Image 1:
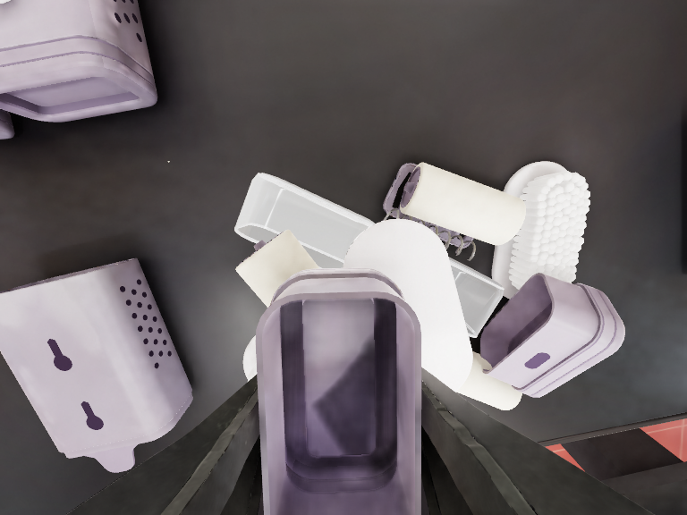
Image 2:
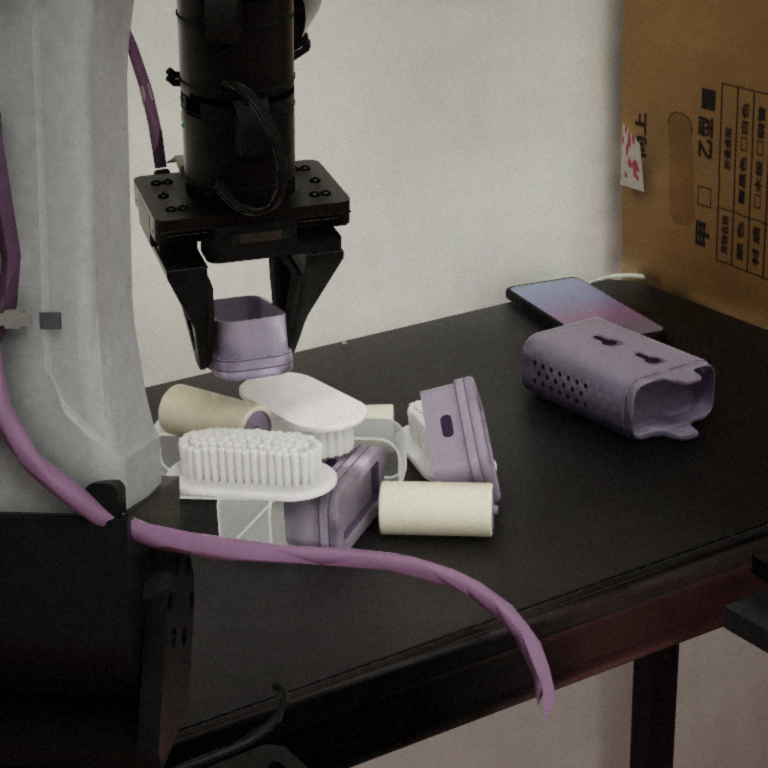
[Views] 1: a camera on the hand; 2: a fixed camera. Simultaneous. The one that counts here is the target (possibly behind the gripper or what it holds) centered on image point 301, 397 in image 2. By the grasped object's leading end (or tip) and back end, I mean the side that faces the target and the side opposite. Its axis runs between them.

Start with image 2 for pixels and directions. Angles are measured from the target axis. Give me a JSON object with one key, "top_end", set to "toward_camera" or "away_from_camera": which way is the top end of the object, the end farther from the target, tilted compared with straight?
{"top_end": "away_from_camera"}
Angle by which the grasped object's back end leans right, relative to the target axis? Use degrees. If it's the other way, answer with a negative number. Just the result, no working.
-1
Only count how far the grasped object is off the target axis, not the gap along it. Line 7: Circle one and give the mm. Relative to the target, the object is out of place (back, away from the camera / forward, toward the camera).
Forward, toward the camera, 13 mm
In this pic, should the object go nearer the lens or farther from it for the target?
Farther
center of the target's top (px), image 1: (411, 320)
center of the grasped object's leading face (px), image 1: (339, 370)
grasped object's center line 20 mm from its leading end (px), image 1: (340, 405)
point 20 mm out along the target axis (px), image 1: (425, 344)
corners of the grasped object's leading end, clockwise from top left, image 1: (277, 270), (396, 267), (397, 462), (285, 467)
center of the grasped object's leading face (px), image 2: (244, 364)
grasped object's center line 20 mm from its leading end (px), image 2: (241, 329)
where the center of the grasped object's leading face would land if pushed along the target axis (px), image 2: (247, 409)
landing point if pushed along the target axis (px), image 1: (339, 332)
